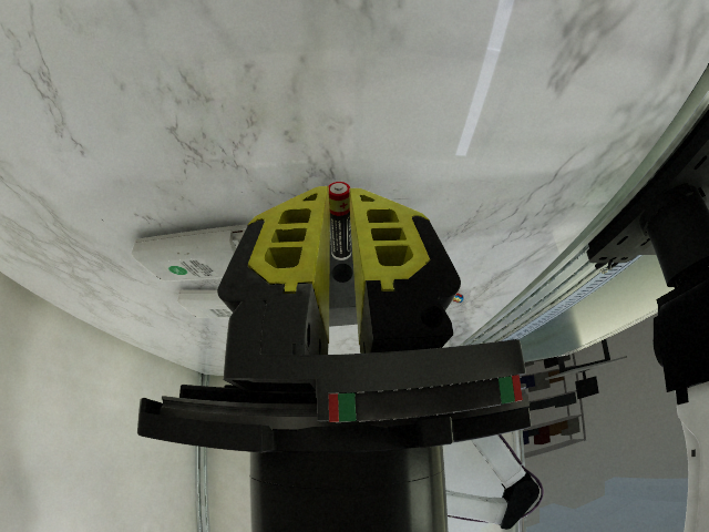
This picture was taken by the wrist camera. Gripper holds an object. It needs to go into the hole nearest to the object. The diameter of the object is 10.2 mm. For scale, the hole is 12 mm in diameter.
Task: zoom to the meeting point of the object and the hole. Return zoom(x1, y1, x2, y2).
zoom(290, 180, 410, 300)
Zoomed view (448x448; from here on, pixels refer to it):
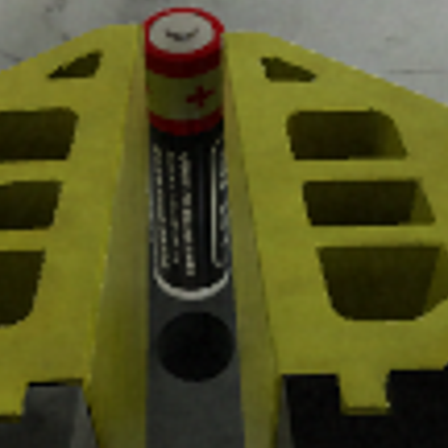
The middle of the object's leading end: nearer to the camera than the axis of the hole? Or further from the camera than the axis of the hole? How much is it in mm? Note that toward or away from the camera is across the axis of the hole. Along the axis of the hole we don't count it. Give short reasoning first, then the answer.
Leading end at (192, 275), hole at (195, 346)
Gap along the axis ≈ 18.8 mm
Pushed straight in, it lands at (197, 334)
Its miss has a component of 11.2 px further from the camera
Scale that way ≈ 5.84 px/mm
Offset = 11.2 / 5.84 = 1.9 mm
Answer: Further, 1.9 mm
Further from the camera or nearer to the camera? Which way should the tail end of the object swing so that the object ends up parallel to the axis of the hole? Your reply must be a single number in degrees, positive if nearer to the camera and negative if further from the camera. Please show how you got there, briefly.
If it were straight, the object would be seen about 29° from end-on
It's seen about 39° from end-on
Its tail end leans 39 - 29 = 10° further from the camera, so its leading end points nearer to the camera
Answer: 10
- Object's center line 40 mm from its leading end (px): (182, 55)
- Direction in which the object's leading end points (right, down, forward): [0.00, 0.60, 0.80]
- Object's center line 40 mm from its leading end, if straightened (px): (179, 100)
